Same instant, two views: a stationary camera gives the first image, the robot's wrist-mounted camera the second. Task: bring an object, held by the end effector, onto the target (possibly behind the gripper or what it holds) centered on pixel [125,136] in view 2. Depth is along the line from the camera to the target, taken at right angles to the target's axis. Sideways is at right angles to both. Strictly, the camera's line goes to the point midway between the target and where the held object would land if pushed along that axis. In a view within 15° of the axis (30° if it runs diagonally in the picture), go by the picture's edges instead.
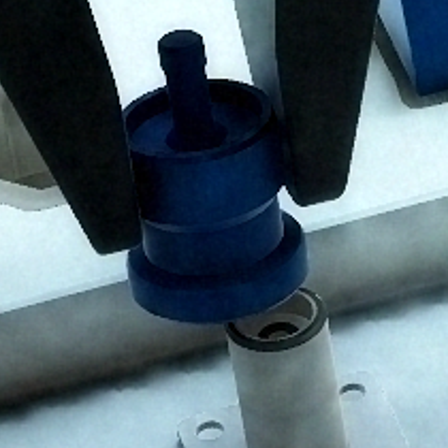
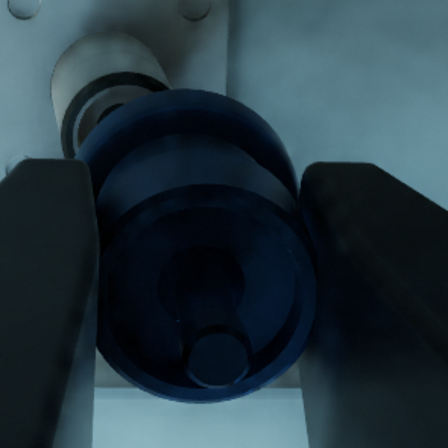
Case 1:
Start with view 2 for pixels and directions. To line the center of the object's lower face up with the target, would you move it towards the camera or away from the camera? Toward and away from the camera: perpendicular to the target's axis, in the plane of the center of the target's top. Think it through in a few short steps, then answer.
View 2: leading end at x=180, y=195, target at x=125, y=136
View 1: leading end at x=220, y=280, target at x=274, y=314
Let g be the gap along the axis, d the offset away from view 2's camera, and s the offset to the right in view 2
s ≈ 1.9 mm
In view 2 it looks 4.7 mm out along the axis: 0.25 g + 0.97 d - 0.03 s = 4.7
In view 1 it looks 3.5 mm out along the axis: 0.79 g + 0.52 d - 0.32 s = 3.5
Solving: g = 2.4 mm, d = 4.3 mm
So: Towards

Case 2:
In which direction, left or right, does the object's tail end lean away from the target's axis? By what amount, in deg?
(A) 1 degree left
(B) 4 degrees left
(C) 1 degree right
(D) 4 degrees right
B

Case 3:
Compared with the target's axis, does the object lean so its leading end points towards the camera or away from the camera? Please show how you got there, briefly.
Leading end at x=180, y=195
20 mm back along its center line: x=213, y=338
If it were straight, that would be at x=223, y=296
The difference has a component of 36.9 px away from the camera
At about 17.83 px/mm, that's 36.9 / 17.83 = 2.1 mm
Its tail end leans asin(2.1 / 20) = 6° that way, so its leading end points towards the camera
So: Towards

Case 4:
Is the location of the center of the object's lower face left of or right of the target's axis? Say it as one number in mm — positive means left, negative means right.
-1.9
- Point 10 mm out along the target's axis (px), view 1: x=257, y=216
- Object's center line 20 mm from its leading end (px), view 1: x=183, y=64
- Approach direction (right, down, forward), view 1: [0.09, 0.74, 0.67]
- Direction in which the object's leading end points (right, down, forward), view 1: [0.11, 0.81, 0.57]
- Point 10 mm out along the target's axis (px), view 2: x=140, y=176
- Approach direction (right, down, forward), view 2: [-0.03, -0.18, 0.98]
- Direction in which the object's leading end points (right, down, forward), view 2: [-0.01, -0.30, 0.95]
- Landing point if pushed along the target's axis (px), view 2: x=176, y=185
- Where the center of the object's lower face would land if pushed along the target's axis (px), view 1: x=224, y=301

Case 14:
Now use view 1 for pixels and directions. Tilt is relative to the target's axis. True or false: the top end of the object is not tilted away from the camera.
False

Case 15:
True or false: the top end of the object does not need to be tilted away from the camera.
True
